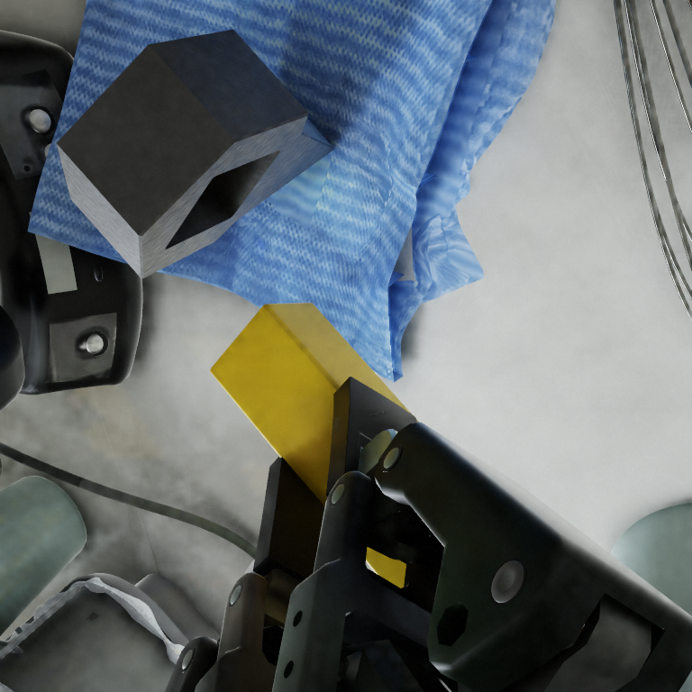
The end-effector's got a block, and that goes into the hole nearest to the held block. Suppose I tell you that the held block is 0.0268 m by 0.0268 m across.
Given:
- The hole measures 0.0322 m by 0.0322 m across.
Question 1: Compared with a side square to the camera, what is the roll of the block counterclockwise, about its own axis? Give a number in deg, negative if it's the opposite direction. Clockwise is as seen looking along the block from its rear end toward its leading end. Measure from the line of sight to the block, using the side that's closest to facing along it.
26
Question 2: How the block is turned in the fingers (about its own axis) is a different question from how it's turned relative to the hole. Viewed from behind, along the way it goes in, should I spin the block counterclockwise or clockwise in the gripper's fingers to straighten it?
counterclockwise
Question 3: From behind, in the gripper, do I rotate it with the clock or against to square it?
against
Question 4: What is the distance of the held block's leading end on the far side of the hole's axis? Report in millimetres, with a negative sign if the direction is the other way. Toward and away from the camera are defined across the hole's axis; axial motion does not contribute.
-1.2
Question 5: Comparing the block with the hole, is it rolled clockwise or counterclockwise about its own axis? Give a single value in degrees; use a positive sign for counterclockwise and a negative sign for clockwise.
-19
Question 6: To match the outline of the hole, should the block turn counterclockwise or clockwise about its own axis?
counterclockwise
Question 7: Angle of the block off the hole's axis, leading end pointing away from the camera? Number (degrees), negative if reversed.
14
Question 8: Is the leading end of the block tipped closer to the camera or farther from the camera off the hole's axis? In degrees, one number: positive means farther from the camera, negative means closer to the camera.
14
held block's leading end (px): [261, 334]
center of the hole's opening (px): [223, 199]
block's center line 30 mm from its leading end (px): [327, 412]
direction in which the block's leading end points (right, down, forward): [-0.64, -0.72, 0.26]
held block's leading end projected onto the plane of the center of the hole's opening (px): [176, 239]
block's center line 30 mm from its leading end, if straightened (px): [330, 412]
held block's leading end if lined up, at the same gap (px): [307, 293]
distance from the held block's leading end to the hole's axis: 17.9 mm
